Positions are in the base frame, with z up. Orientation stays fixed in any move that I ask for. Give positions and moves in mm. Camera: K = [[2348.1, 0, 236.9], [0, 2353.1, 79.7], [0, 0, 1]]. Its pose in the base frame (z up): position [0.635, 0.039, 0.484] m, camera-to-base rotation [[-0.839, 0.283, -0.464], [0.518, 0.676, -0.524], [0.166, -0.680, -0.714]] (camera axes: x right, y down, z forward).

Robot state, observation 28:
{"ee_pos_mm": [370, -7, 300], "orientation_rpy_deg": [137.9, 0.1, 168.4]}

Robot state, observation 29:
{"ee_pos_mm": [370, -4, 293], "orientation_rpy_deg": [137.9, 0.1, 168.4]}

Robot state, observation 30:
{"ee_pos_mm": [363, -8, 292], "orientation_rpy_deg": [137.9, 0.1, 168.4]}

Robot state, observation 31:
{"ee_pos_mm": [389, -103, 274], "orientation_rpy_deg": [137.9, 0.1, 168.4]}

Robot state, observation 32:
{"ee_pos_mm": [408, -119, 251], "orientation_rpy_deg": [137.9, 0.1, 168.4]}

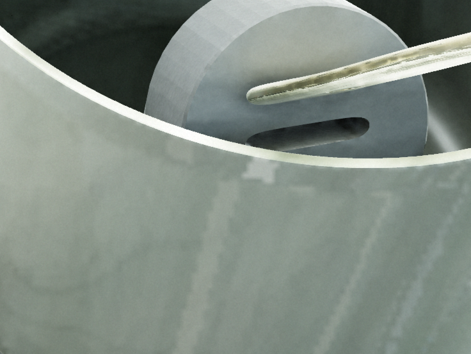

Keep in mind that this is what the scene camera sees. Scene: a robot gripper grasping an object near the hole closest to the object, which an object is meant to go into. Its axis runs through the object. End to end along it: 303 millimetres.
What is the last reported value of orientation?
[137.9, 0.1, 168.4]
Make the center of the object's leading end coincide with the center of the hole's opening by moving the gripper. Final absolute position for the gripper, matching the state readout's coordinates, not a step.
[406, -115, 239]
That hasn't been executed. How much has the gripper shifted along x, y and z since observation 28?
[38, -112, -49]
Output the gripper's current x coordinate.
408 mm
